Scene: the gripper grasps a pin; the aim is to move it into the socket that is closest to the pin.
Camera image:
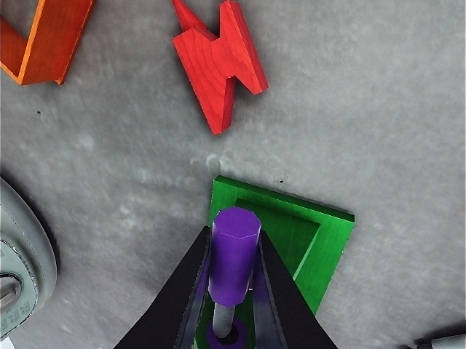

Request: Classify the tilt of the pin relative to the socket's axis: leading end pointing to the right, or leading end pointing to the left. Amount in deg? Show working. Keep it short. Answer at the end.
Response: Leading end at (221, 331)
50 mm back along its center line: (233, 250)
If it were straight, that would be at (234, 243)
The difference has a component of 0.0 px to the left
At about 2.95 px/mm, that's 0.0 / 2.95 = 0.0 mm
Its rear end leans asin(0.0 / 50) = 0° that way
Answer: 0°
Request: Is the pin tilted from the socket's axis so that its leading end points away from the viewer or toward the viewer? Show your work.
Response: Leading end at (221, 331)
50 mm back along its center line: (233, 250)
If it were straight, that would be at (234, 243)
The difference has a component of 7.2 px toward the viewer
At about 2.04 px/mm, that's 7.2 / 2.04 = 3.5 mm
Its rear end leans asin(3.5 / 50) = 4° that way, so its leading end points away from the viewer
Answer: away
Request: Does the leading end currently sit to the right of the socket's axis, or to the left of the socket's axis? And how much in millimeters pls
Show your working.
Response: Leading end at (221, 331), socket at (226, 333)
Gap along the axis ≈ 0.8 mm
Pushed straight in, it lands at (221, 332)
Its miss has a component of 5.9 px to the left
Scale that way ≈ 2.33 px/mm
Offset = 5.9 / 2.33 = 2.5 mm
Answer: left, 2.5 mm
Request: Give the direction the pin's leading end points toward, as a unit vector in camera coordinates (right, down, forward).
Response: [-0.10, 0.84, 0.53]
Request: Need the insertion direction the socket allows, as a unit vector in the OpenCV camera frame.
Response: [-0.11, 0.88, 0.47]
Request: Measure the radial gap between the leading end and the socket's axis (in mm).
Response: 2.6 mm
